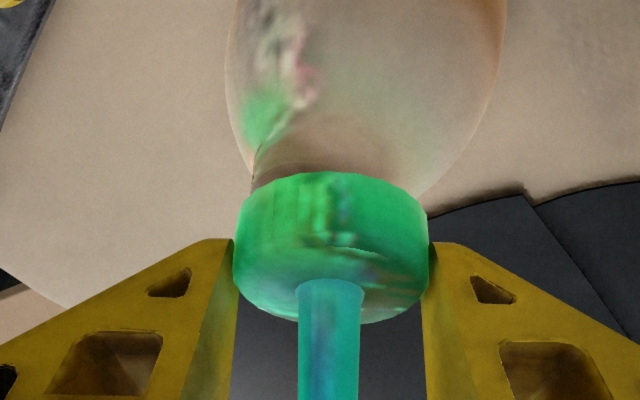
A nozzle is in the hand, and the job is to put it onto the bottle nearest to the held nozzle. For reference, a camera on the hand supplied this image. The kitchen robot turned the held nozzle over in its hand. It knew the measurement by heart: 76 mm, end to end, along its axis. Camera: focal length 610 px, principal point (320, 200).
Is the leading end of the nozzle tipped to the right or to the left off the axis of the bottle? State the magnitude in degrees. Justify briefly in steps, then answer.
Leading end at (332, 224)
20 mm back along its center line: (328, 336)
If it were straight, that would be at (306, 320)
The difference has a component of 26.2 px to the right
At about 6.72 px/mm, that's 26.2 / 6.72 = 3.9 mm
Its rear end leans asin(3.9 / 20) = 11° that way, so its leading end points to the left
So: 11° left
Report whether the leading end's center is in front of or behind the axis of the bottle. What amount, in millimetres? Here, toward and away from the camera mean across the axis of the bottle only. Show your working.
Leading end at (332, 224), bottle at (313, 214)
Gap along the axis ≈ 5.2 mm
Pushed straight on, it lands at (338, 203)
Its miss has a component of 17.3 px toward the viewer
Scale that way ≈ 3.9 px/mm
Offset = 17.3 / 3.9 = 4.4 mm
So: 4.4 mm in front
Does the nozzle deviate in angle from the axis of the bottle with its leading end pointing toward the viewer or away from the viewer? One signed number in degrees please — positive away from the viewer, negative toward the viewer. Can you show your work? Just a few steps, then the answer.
If it were straight, the nozzle would be seen about 47° from end-on
It's seen about 58° from end-on
Its rear end leans 58 - 47 = 11° away from the viewer, so its leading end points toward the viewer
So: -11
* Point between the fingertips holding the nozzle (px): (330, 256)
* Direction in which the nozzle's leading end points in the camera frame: [0.04, -0.83, 0.56]
